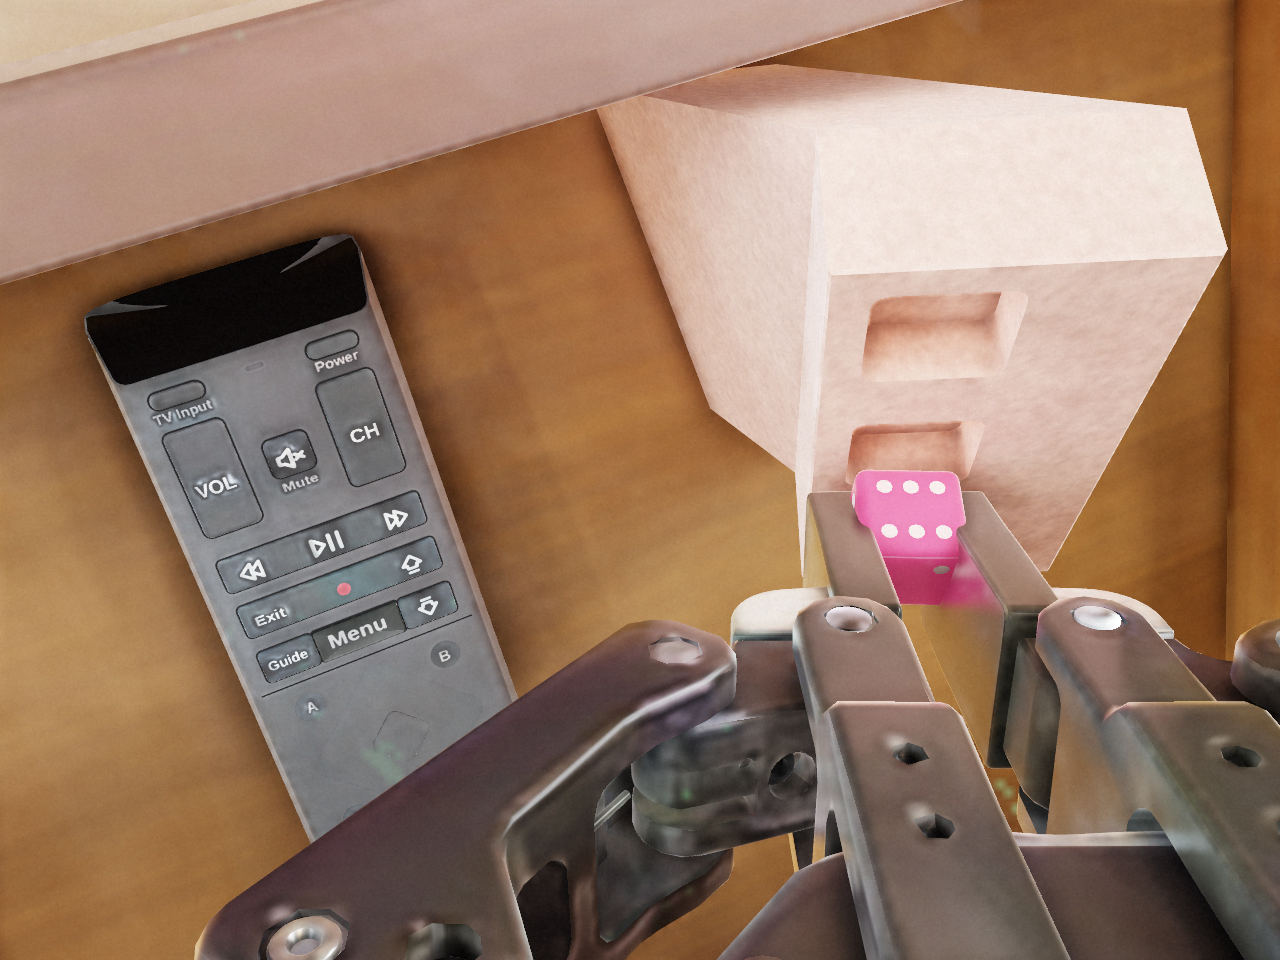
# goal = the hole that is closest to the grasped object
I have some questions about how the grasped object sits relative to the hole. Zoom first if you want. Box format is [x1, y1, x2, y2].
[790, 360, 1070, 640]
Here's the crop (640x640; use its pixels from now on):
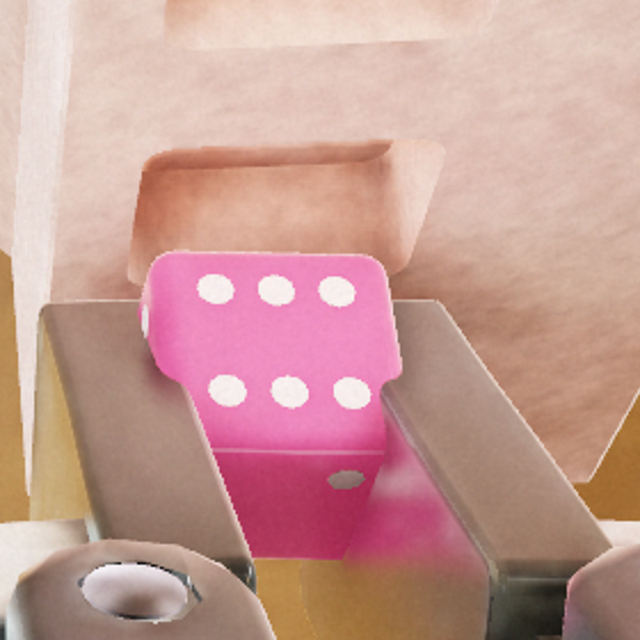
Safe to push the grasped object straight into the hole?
No. Swing the grasped object's tail end 8 degrees away from the camera, pivoting on its leading end. Turn it 5 degrees counterclockwise, as seen from its tail end. Shift the grasped object 2.5 mm right and 3.6 mm towards the camera. Then slide it straight in.
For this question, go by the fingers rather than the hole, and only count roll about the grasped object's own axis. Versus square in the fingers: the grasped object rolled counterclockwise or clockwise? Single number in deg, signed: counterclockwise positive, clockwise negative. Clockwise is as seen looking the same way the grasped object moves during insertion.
-2
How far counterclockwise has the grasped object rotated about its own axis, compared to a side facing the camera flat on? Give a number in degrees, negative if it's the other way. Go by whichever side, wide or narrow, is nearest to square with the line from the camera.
-15
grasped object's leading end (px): (247, 309)
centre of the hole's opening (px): (279, 216)
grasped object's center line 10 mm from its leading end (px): (265, 448)
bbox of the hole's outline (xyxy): [124, 137, 452, 288]
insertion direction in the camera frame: [0.01, -0.88, 0.47]
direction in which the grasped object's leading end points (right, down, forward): [0.02, -0.81, 0.58]
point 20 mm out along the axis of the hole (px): (316, 524)
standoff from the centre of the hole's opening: 4.2 mm
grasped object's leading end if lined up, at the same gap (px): (286, 278)
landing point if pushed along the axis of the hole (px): (240, 248)
